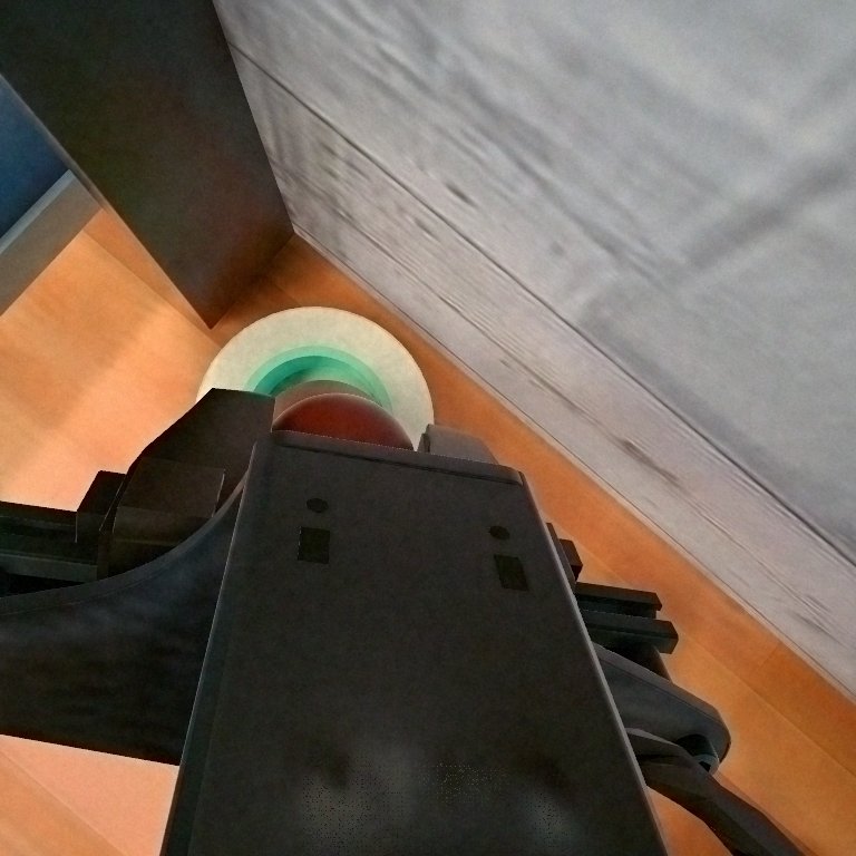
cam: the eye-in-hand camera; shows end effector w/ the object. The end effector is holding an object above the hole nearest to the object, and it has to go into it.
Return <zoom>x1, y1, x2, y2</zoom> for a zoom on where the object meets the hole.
<zoom>140, 210, 540, 610</zoom>
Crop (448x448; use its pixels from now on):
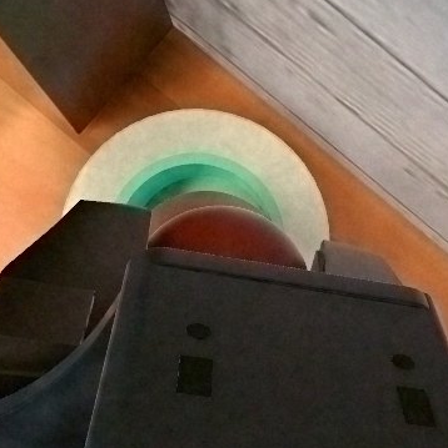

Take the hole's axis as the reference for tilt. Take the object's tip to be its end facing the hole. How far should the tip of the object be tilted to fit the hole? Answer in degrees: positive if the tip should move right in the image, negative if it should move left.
+6.9°

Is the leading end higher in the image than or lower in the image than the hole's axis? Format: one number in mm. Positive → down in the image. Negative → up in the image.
9

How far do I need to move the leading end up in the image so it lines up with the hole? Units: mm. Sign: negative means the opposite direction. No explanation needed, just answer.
9
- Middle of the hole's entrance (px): [195, 241]
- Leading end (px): [206, 273]
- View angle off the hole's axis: 6.4 degrees
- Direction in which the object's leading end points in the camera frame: [-0.18, -0.04, 0.98]
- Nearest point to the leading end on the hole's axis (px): [186, 234]
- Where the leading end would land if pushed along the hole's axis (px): [213, 275]
